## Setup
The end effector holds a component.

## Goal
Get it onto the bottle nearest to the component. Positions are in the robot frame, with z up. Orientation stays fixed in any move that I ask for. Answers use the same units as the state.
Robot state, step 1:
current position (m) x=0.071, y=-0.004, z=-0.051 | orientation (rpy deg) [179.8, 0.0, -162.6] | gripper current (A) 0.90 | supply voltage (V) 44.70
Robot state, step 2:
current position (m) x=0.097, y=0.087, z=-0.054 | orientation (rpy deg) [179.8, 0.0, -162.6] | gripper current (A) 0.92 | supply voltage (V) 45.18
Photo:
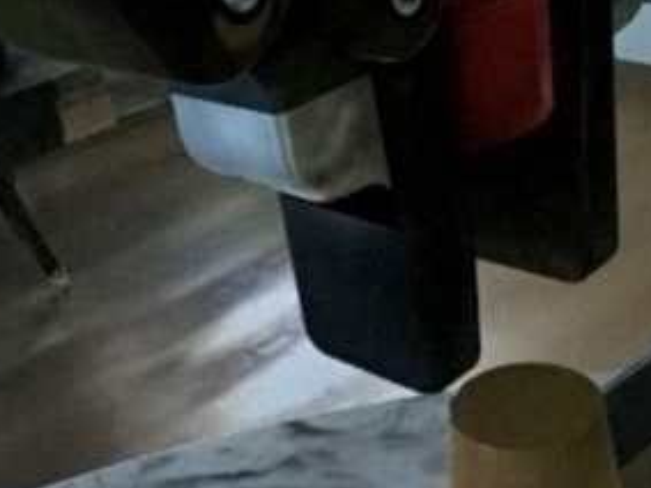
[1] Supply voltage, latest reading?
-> 45.18 V
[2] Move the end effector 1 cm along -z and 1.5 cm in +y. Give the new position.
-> x=0.097, y=0.102, z=-0.064
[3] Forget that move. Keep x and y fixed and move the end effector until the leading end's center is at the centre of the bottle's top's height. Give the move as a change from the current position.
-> x=0.000, y=0.000, z=-0.034
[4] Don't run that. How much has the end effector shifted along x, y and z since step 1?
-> x=0.026, y=0.091, z=-0.003
